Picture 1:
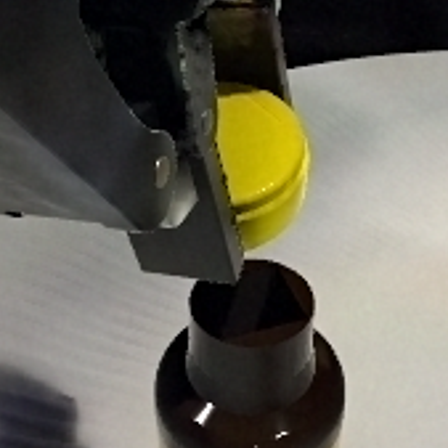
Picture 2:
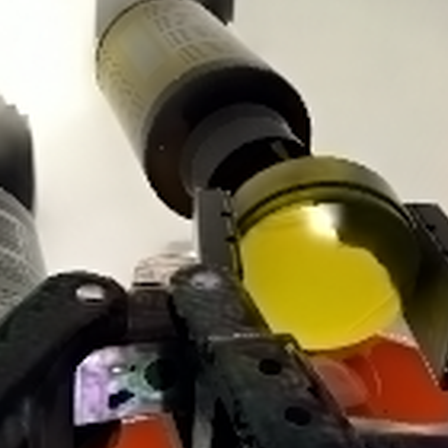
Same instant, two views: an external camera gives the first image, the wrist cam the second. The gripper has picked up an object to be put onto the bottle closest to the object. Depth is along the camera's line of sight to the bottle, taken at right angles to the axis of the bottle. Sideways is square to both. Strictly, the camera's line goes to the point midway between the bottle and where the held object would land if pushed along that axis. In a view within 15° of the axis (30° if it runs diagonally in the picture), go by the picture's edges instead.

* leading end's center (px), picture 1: (219, 183)
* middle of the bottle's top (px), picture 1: (252, 299)
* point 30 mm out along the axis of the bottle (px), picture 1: (254, 196)
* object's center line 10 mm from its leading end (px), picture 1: (217, 152)
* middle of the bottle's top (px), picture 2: (263, 191)
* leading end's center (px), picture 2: (310, 237)
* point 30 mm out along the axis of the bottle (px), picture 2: (312, 254)
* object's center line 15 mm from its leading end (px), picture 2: (322, 279)
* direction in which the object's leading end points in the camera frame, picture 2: [0.04, -0.51, 0.86]
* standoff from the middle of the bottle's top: 34.2 mm
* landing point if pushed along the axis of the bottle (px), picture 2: (253, 166)
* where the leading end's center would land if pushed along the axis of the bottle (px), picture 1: (218, 302)
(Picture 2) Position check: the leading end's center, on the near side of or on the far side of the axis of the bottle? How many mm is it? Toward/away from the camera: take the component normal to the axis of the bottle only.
near side, 8.1 mm
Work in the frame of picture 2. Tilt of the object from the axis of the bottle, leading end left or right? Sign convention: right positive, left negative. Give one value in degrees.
13
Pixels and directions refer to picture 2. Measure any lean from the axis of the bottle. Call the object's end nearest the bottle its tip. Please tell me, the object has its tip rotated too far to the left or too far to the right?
Too far to the right.
